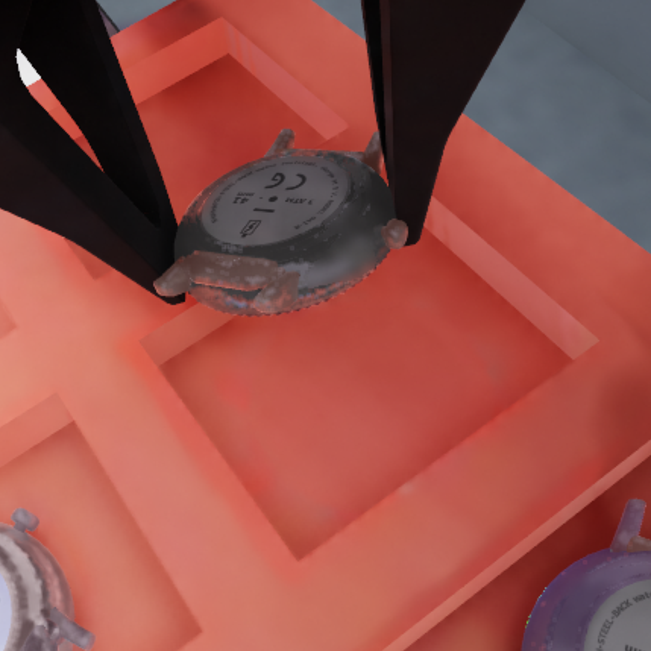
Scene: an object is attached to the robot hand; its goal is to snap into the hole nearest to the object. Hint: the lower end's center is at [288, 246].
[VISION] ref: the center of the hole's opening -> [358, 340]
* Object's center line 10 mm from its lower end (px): [275, 203]
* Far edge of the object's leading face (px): [287, 185]
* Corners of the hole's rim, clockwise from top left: [134, 340], [404, 172], [603, 341], [298, 564]
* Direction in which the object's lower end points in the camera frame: [0.26, 0.71, 0.66]
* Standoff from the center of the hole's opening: 10.3 mm
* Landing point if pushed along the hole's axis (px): [293, 278]

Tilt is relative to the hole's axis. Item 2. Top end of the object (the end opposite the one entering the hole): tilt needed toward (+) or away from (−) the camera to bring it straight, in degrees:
15°

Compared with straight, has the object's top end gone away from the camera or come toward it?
Away

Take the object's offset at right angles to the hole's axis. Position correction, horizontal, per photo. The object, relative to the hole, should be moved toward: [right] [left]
Right

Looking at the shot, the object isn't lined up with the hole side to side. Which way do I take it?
Right

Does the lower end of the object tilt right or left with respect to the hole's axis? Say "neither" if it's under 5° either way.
Right

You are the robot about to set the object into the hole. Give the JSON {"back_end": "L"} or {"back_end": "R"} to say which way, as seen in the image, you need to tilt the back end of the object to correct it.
{"back_end": "R"}

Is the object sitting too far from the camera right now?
Yes

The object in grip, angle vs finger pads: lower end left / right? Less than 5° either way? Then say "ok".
ok
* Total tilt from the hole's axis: 16°
